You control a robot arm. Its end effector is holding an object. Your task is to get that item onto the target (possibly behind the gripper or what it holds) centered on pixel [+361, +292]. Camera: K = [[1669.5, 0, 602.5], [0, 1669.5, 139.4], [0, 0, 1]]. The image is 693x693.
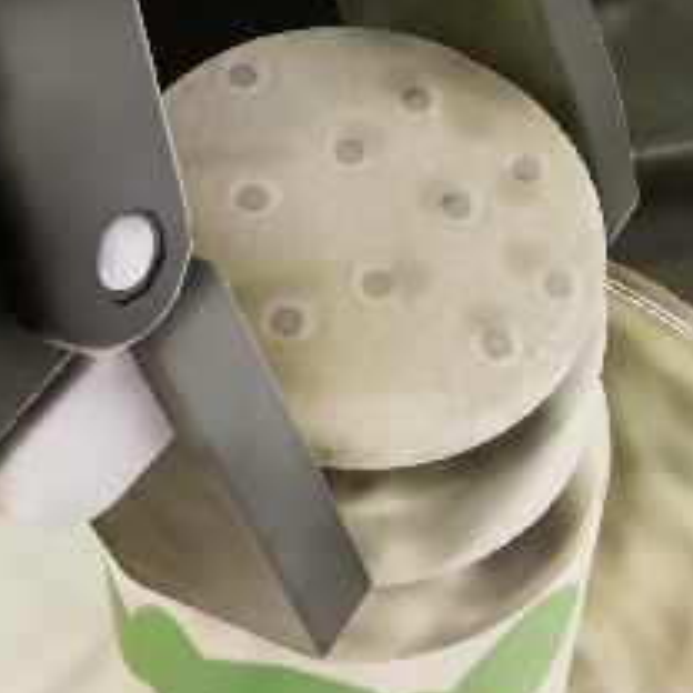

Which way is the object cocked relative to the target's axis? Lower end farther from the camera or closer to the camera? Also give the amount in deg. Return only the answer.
10.5° farther
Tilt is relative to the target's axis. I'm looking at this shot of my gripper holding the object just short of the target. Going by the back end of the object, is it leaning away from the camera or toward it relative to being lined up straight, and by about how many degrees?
Toward the camera, 10.5°
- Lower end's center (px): (358, 249)
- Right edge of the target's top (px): (608, 294)
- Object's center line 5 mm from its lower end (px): (366, 216)
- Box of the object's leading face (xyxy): [106, 58, 594, 473]
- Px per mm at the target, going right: 12.3
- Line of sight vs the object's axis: 32.5°
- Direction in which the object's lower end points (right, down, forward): [-0.24, 0.57, 0.78]
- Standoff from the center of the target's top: 5 mm
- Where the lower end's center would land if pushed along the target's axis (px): (357, 289)
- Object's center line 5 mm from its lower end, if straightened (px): (359, 206)
